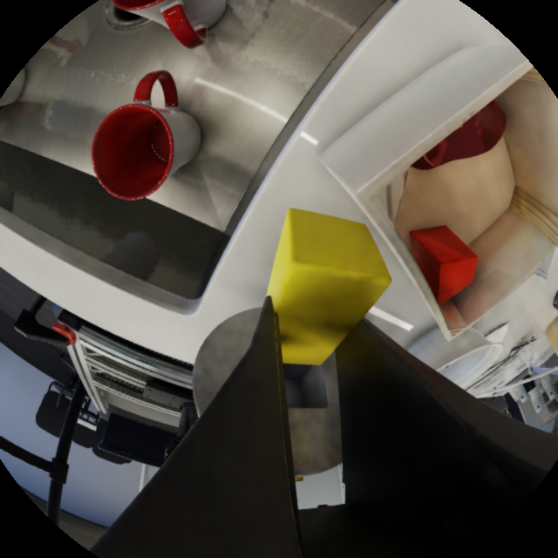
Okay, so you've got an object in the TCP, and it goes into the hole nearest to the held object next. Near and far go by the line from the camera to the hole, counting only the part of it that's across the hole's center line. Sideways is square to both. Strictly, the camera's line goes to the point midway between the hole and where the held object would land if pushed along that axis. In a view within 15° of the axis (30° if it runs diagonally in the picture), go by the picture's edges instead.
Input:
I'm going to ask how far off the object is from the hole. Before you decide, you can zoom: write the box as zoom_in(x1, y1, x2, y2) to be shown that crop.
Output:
zoom_in(140, 100, 470, 430)
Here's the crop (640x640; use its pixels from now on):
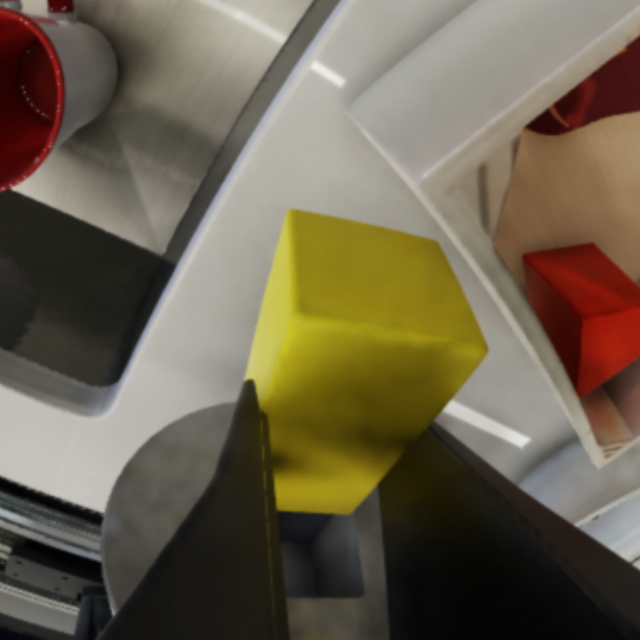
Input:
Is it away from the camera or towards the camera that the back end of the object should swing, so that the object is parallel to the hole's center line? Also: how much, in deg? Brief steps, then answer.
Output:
Leading end at [292, 459]
50 mm back along its center line: [360, 315]
If it were straight, that would be at [367, 293]
The difference has a component of 20.3 px towards the camera
At about 2.81 px/mm, that's 20.3 / 2.81 = 7.2 mm
Its back end leans asin(7.2 / 50) = 8° that way, so its leading end points away from the camera
Final answer: Away, 8 degrees
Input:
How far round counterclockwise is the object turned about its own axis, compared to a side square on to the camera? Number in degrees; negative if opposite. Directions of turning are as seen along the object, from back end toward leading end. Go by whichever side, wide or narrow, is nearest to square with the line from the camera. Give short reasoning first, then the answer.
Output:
Across its leading end, its midline runs from [235, 453] to [347, 463]
Square to the camera, that would run from [241, 433] to [344, 483]
So it's rolled about 24° counterclockwise
Final answer: 24
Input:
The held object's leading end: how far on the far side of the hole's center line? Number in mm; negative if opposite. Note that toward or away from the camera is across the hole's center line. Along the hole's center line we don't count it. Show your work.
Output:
Leading end at [292, 459], hole at [298, 538]
Gap along the axis ≈ 14.3 mm
Pushed straight in, it lands at [278, 488]
Its miss has a component of 34.4 px away from the camera
Scale that way ≈ 3.13 px/mm
Offset = 34.4 / 3.13 = 11.0 mm
Final answer: 11.0
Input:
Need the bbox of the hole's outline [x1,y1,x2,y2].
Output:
[231, 479, 365, 598]
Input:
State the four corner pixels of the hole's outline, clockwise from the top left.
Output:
[235, 479], [350, 491], [365, 598], [231, 593]
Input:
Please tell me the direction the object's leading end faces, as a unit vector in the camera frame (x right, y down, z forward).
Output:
[-0.19, 0.66, 0.72]
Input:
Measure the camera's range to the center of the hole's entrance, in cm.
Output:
11.8 cm
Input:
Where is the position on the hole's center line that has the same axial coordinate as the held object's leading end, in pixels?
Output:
[315, 512]
